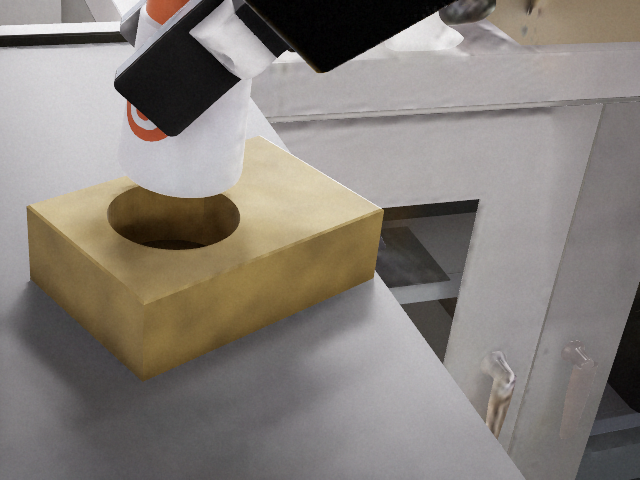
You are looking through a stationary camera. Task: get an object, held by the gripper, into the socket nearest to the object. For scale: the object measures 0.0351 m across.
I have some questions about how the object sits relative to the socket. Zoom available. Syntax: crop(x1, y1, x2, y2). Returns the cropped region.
crop(70, 20, 330, 280)
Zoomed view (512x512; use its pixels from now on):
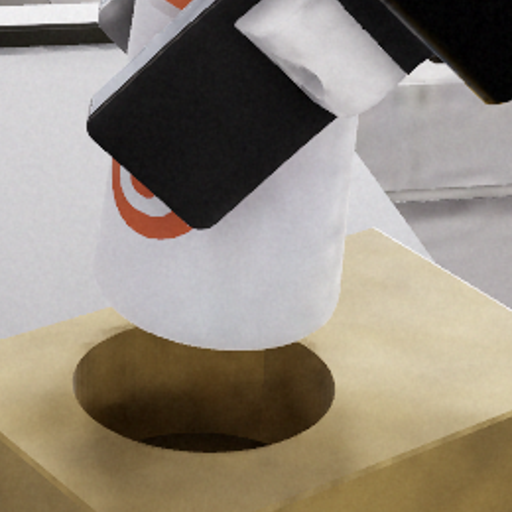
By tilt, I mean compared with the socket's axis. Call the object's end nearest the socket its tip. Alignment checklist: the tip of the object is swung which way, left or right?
left
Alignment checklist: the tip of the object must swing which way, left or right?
right
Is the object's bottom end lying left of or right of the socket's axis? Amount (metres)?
0.0010 m right
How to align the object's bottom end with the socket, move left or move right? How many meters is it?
0.0010 m left
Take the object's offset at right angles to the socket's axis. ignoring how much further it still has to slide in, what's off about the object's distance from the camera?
it's too far
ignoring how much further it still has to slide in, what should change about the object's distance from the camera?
make it closer
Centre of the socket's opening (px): [205, 382]
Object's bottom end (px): [215, 294]
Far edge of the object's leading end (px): [216, 239]
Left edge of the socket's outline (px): [72, 377]
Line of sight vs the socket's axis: 59 degrees
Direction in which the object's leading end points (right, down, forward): [-0.19, 0.83, 0.52]
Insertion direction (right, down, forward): [-0.10, 0.85, 0.52]
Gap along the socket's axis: 0.0073 m
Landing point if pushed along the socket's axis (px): [213, 339]
